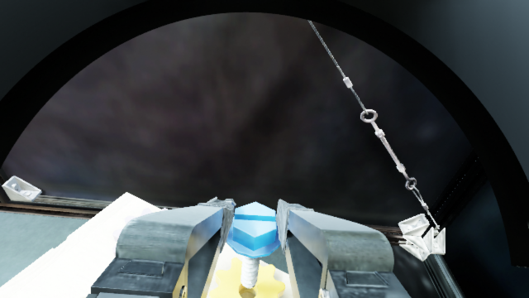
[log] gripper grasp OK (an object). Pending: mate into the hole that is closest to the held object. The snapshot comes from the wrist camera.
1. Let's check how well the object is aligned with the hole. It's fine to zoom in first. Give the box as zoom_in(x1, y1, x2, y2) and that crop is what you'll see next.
zoom_in(190, 198, 290, 298)
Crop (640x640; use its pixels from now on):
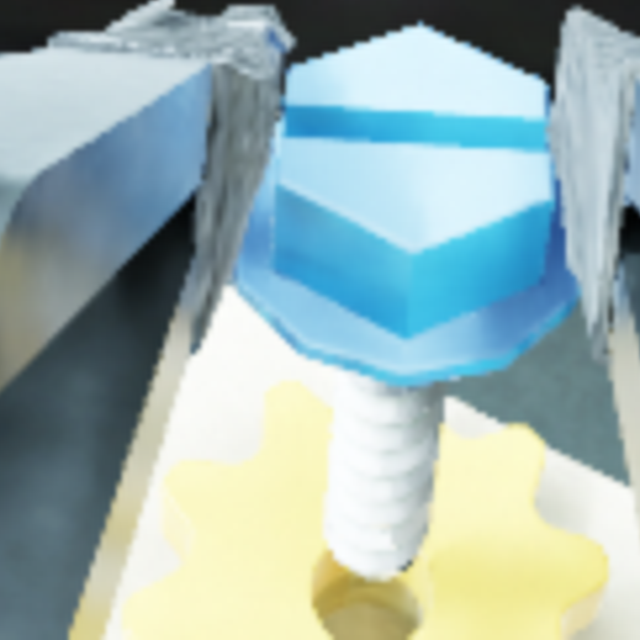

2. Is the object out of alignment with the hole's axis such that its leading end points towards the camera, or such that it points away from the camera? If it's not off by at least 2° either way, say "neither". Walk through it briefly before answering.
If it were straight, the object would be seen about 28° from end-on
It's seen about 33° from end-on
Its rear end leans 33 - 28 = 5° away from the camera, so its leading end points towards the camera
Final answer: towards

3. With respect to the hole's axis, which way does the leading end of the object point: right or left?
right
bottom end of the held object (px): [377, 528]
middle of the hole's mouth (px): [372, 587]
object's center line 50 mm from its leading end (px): [410, 198]
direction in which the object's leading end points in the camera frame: [-0.09, 0.86, 0.51]
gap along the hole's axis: 12.5 mm
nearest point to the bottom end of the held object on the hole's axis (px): [382, 530]
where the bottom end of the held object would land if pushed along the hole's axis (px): [368, 586]
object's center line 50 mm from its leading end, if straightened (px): [425, 242]
